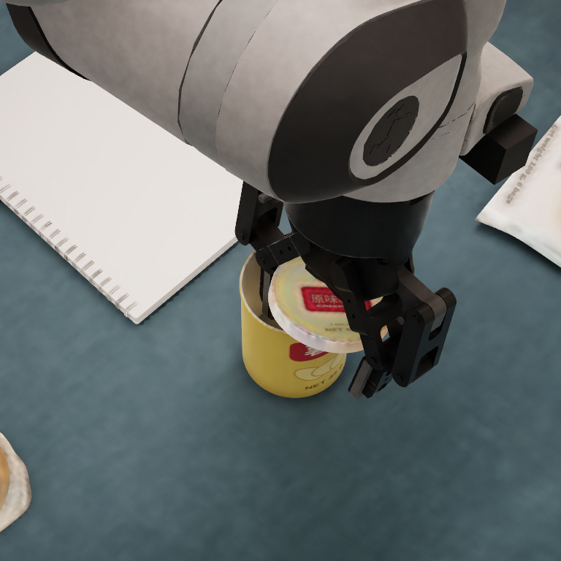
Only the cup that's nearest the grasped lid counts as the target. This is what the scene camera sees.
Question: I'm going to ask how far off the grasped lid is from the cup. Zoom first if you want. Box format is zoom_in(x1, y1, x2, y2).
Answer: zoom_in(231, 160, 561, 490)
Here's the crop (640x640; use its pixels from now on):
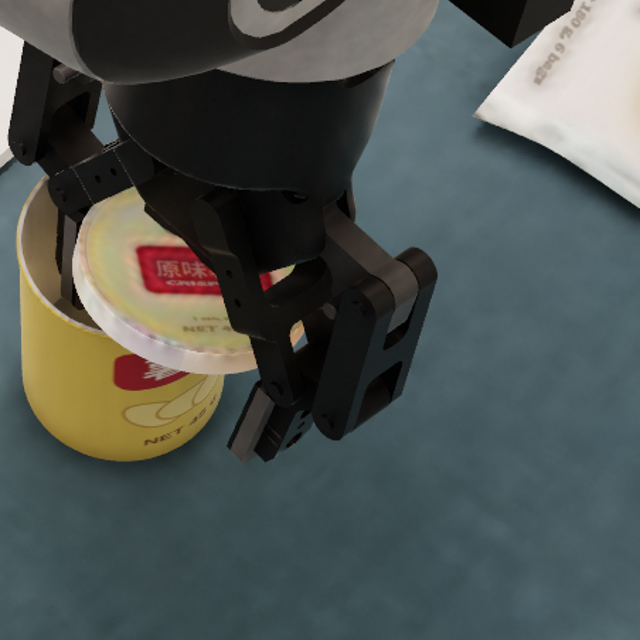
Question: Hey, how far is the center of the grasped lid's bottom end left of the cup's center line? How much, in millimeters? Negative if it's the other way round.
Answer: -19.4
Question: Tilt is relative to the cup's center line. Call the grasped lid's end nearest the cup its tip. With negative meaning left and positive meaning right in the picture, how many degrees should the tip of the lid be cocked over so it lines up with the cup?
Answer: 9°
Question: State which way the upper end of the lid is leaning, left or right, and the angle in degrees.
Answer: Right, 9 degrees
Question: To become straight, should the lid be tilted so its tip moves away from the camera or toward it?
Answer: It should be tilted so its tip moves away from the camera.
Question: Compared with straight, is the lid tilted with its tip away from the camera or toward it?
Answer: It's tilted with its tip toward the camera.
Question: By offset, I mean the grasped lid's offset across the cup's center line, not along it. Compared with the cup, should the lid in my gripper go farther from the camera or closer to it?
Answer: It should go farther from the camera.
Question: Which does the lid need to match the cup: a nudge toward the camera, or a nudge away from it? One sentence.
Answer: It needs a nudge away from the camera.
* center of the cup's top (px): (129, 238)
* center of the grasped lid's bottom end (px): (192, 281)
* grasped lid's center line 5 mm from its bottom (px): (196, 269)
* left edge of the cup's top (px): (15, 231)
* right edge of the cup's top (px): (242, 246)
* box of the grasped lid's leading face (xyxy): [72, 194, 311, 374]
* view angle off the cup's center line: 30°
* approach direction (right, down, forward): [-0.01, 0.50, 0.86]
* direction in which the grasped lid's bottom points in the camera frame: [-0.18, 0.69, 0.71]
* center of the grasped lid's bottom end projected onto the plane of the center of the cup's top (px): (190, 303)
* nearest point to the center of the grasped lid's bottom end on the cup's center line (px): (130, 216)
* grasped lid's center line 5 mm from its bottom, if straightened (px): (193, 272)
